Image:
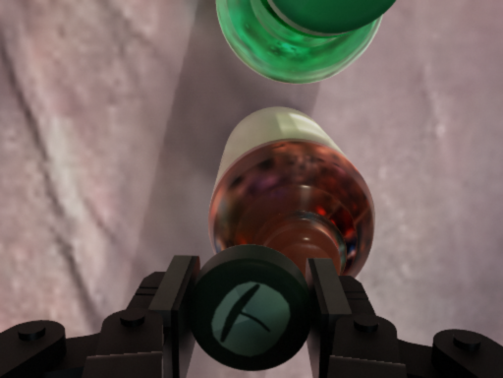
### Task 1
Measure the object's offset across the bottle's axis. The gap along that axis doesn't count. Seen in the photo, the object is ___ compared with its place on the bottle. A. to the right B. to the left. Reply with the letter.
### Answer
B

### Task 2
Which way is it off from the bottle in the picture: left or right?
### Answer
Left

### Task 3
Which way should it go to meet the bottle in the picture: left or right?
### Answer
Right

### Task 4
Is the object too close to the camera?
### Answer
Yes.

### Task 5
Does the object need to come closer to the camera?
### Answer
No.

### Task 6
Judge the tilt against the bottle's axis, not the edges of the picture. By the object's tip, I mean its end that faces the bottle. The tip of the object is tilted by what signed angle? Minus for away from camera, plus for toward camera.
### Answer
-3.6°
